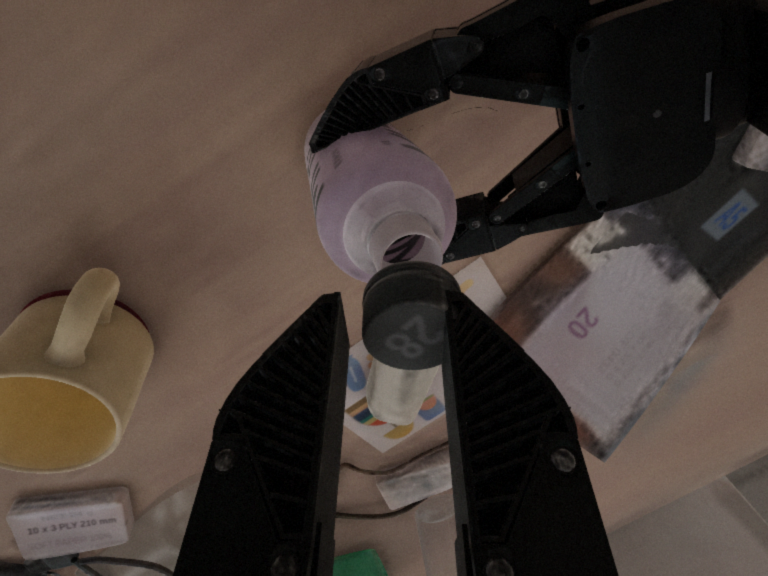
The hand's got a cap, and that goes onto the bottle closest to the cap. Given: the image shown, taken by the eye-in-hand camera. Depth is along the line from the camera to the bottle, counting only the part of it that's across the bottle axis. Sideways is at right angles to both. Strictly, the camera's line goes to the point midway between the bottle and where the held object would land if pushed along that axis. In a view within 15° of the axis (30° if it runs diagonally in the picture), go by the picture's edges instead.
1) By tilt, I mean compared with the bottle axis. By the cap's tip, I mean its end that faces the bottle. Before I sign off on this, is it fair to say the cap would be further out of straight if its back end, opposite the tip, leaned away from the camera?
Yes

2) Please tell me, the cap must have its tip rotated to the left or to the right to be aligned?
To the left.

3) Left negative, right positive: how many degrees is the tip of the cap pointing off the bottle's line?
15°

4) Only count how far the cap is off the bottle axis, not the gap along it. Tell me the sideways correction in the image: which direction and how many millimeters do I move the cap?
Right, 6 mm

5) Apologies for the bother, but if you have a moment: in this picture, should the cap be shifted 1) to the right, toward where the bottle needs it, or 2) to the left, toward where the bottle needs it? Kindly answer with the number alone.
1

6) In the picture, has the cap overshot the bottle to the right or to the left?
It has overshot to the left.
